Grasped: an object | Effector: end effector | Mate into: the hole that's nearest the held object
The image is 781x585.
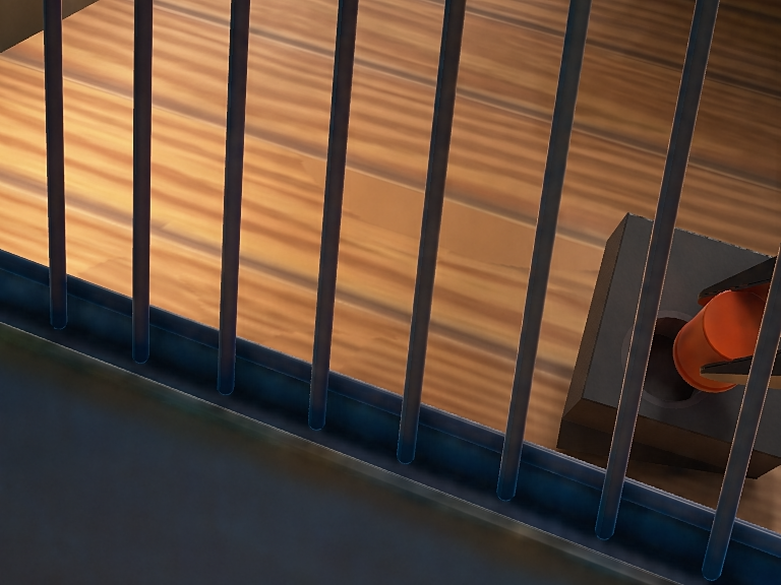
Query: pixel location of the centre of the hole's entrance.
(671,359)
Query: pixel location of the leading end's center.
(710,355)
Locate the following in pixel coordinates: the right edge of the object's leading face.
(748,356)
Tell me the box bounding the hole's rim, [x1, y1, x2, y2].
[628, 317, 713, 401]
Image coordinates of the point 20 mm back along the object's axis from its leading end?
(735,330)
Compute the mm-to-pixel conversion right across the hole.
4.3
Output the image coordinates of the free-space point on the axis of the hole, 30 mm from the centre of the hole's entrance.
(709,323)
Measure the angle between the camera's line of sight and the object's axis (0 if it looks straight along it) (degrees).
22°
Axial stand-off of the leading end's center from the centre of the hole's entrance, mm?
5.3 mm
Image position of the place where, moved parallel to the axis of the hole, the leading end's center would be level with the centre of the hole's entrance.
(703,361)
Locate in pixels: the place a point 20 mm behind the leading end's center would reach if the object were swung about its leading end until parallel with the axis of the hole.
(738,331)
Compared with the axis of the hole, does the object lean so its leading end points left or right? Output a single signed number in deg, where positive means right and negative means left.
1
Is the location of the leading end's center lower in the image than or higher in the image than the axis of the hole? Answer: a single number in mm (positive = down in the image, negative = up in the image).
0.3
